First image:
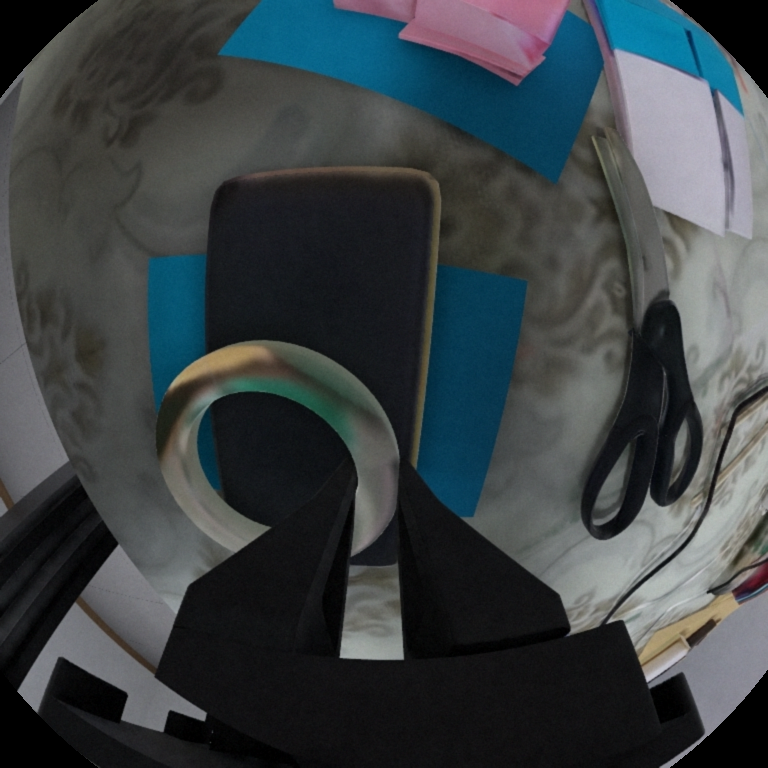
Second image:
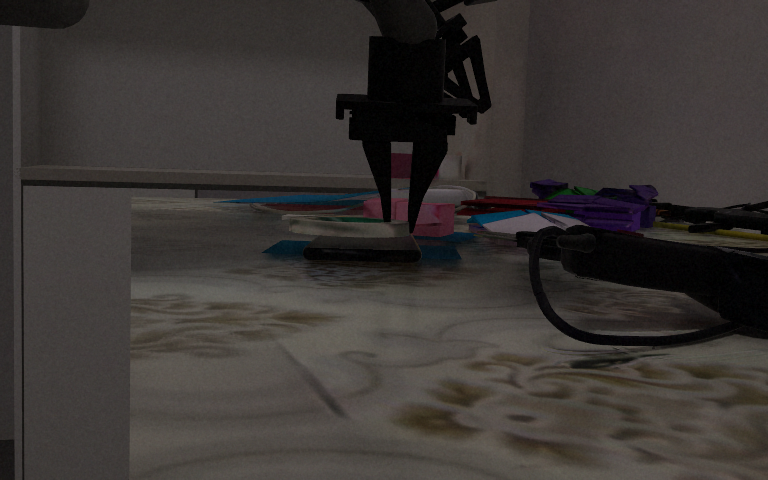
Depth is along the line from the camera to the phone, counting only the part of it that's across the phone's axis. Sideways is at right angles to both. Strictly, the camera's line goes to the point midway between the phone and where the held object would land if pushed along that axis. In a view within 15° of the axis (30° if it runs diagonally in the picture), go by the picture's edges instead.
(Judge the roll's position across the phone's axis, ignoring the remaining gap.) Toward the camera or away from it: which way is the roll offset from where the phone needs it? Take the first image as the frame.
Away

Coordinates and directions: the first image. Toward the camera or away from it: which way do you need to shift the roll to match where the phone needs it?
Toward
